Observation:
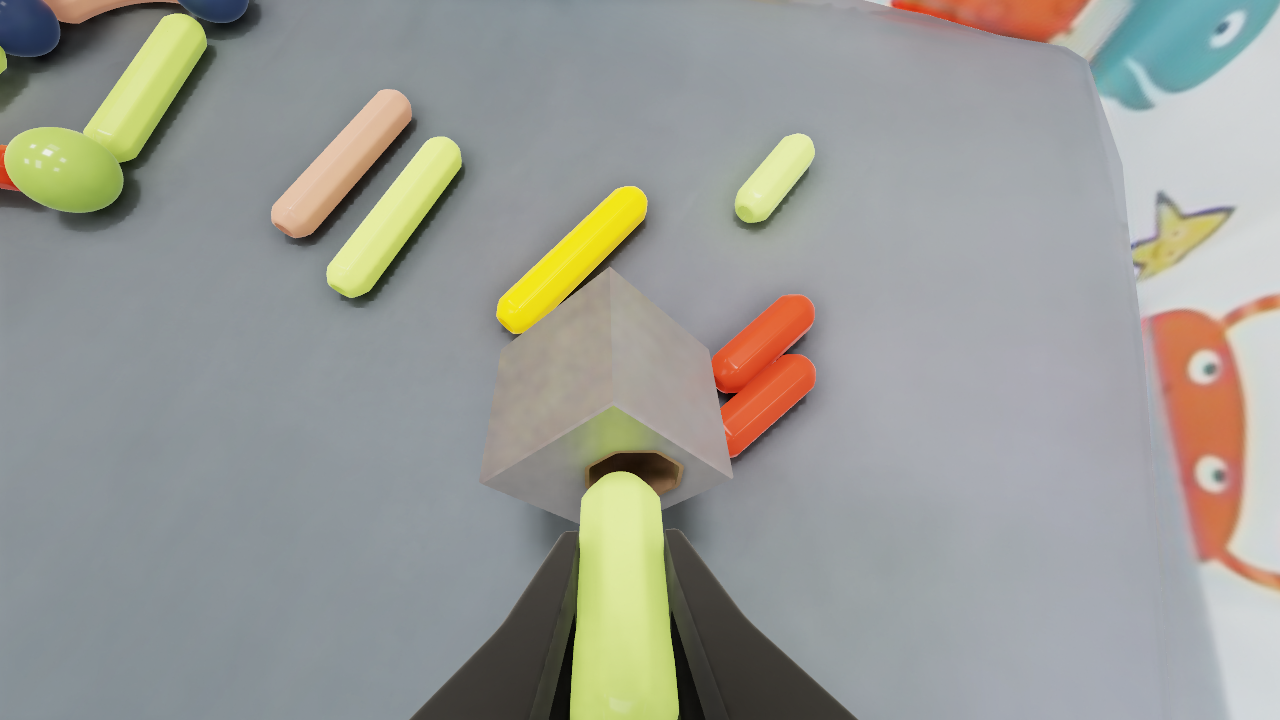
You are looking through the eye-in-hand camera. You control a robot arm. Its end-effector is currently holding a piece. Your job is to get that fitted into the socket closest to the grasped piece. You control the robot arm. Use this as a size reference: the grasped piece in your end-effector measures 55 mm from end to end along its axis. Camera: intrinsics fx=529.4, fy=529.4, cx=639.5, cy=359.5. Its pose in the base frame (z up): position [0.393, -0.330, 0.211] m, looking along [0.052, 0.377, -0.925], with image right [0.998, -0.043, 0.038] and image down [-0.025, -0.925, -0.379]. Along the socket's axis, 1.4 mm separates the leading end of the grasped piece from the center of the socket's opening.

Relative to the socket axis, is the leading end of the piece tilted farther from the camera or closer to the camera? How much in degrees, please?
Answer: 10° farther
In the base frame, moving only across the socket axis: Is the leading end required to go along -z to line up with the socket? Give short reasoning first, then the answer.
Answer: Move right ≈ 3.3 mm, along [1.00, 0.01, 0.02]
Move farther from the camera ≈ -1.6 mm, along [0.02, -0.34, -0.94]
z: 3.3 × 0.02 + -1.6 × -0.94 = 1.6 mm
=> no
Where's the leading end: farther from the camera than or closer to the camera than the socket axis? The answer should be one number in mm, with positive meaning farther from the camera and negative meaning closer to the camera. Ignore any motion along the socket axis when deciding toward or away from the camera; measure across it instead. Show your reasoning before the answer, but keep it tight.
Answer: Leading end at x=620, y=486, socket at x=633, y=477
Gap along the axis ≈ 1.4 mm
Pushed straight in, it lands at x=619, y=481
Its miss has a component of 3.4 px farther from the camera
Scale that way ≈ 2.12 px/mm
Offset = 3.4 / 2.12 = 1.6 mm
=> +1.6
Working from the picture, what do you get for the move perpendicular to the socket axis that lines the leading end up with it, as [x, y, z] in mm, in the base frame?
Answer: [3.3, 0.6, 1.6]
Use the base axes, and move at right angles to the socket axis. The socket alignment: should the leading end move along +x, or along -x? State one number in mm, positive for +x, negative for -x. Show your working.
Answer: Move right ≈ 3.3 mm, along [1.00, 0.01, 0.02]
Move farther from the camera ≈ -1.6 mm, along [0.02, -0.34, -0.94]
x: 3.3 × 1.0 + -1.6 × 0.02 = 3.3 mm
=> +3.3
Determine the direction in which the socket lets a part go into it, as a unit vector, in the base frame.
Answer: [0.00, 0.94, -0.34]
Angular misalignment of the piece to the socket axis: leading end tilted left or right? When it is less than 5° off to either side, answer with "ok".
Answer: ok
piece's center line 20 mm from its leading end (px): x=621, y=562
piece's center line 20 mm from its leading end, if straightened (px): x=622, y=570
